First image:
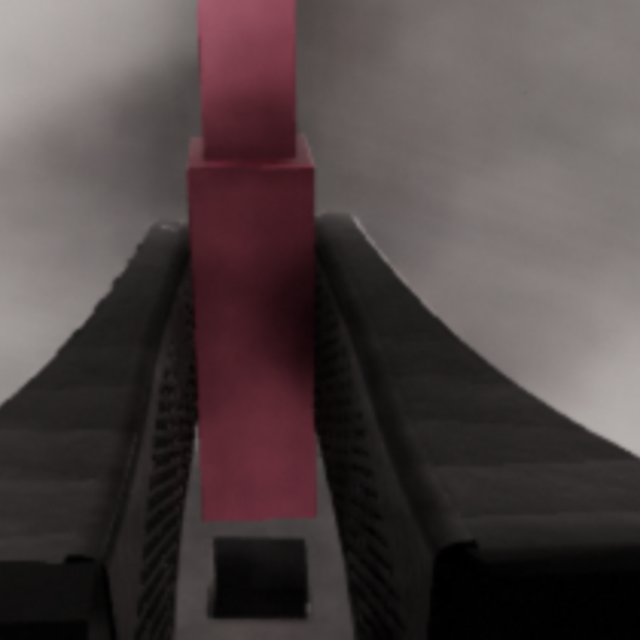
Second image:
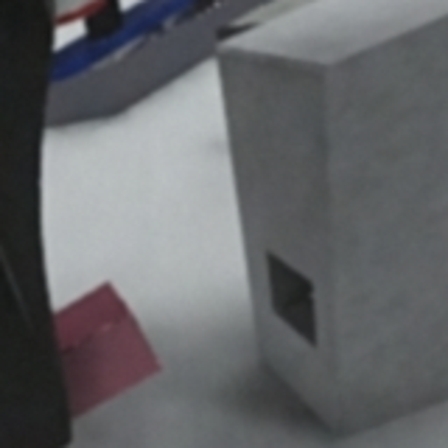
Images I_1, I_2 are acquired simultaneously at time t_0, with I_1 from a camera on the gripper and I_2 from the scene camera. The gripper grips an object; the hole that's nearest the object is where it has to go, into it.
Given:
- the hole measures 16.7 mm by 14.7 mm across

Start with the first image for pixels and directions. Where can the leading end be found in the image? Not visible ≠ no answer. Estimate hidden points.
(257, 486)
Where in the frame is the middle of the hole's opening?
(258, 576)
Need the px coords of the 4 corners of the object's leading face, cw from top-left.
(204, 456), (307, 453), (316, 519), (202, 523)
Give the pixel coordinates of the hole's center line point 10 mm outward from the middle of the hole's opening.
(257, 535)
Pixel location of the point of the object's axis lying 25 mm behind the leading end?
(253, 333)
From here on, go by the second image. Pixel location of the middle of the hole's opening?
(290, 298)
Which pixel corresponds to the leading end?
(135, 323)
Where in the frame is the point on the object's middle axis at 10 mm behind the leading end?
(88, 350)
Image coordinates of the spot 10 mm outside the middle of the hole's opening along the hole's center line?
(241, 318)
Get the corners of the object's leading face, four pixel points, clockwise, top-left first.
(108, 279), (132, 311), (163, 370), (137, 334)
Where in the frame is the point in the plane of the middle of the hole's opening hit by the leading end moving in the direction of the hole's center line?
(285, 262)
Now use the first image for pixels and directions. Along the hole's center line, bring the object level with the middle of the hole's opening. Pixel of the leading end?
(261, 619)
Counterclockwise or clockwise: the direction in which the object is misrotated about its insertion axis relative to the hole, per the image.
counterclockwise
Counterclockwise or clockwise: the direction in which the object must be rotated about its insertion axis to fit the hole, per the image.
clockwise
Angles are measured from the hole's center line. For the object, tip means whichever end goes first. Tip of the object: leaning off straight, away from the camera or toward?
Toward
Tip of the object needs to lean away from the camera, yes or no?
Yes
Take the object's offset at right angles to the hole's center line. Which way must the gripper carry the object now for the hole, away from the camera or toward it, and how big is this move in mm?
Away from the camera, 7.5 mm.
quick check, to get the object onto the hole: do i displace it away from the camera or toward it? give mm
away from the camera, 7.5 mm
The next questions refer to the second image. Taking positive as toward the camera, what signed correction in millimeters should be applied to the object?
-3.7 mm
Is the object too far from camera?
No
